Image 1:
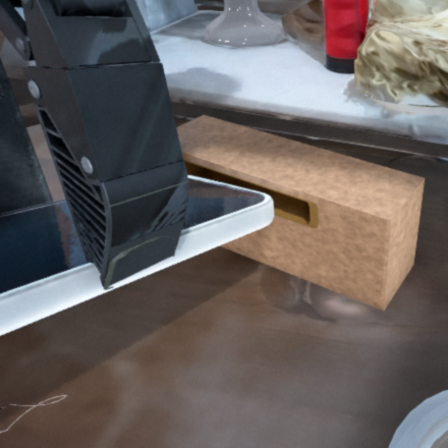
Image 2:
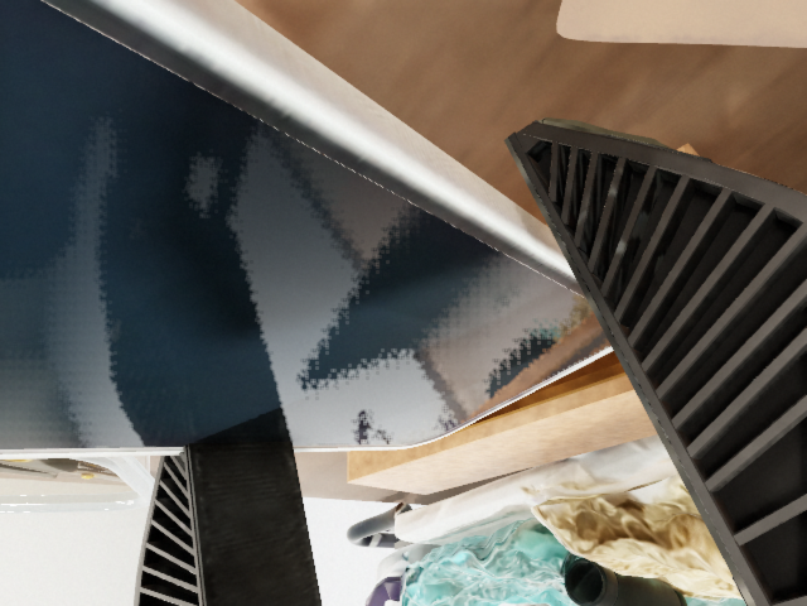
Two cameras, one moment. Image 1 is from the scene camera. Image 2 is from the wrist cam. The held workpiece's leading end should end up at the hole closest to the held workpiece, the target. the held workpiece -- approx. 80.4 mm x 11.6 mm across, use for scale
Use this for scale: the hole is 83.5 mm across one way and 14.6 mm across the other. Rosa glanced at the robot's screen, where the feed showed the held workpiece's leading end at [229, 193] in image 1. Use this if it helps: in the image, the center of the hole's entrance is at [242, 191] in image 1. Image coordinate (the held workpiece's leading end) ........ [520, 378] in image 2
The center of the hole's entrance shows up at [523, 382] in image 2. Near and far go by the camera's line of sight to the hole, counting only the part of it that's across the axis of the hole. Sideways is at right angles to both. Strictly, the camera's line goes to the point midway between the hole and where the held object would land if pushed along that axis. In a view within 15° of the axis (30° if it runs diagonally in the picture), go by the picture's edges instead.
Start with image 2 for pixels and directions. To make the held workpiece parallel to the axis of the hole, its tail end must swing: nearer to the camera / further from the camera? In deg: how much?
13.6° further
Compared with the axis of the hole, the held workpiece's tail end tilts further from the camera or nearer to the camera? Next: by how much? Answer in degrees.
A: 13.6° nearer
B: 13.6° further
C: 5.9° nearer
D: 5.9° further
A
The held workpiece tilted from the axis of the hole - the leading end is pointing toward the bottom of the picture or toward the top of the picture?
up
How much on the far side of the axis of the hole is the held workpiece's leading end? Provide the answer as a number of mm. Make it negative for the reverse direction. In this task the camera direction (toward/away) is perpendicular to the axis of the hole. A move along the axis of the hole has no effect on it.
-3.3
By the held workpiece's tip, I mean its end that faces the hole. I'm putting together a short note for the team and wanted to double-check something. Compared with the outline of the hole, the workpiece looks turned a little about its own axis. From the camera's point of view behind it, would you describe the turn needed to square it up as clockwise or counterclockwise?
Clockwise
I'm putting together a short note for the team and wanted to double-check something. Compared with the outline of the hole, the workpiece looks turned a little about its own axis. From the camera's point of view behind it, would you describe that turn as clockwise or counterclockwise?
Counterclockwise
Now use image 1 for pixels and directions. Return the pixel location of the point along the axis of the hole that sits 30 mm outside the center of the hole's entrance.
[200, 221]
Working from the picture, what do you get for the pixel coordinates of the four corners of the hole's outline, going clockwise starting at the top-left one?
[179, 159], [309, 202], [310, 226], [185, 182]
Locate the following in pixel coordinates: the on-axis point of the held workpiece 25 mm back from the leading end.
[186, 206]
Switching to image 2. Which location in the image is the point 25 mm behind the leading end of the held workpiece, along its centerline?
[476, 370]
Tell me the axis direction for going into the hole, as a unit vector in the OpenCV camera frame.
[0.73, 0.31, 0.60]
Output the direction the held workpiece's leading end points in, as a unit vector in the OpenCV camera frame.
[0.60, 0.19, 0.78]
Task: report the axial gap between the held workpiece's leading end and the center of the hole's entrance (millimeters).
6.1
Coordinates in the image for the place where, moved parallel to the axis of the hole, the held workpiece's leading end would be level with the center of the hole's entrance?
[533, 383]
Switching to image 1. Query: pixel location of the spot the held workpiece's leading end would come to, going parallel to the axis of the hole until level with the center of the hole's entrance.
[237, 187]
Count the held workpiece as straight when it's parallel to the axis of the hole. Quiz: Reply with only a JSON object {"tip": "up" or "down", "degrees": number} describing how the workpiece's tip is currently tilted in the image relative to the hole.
{"tip": "down", "degrees": 14.3}
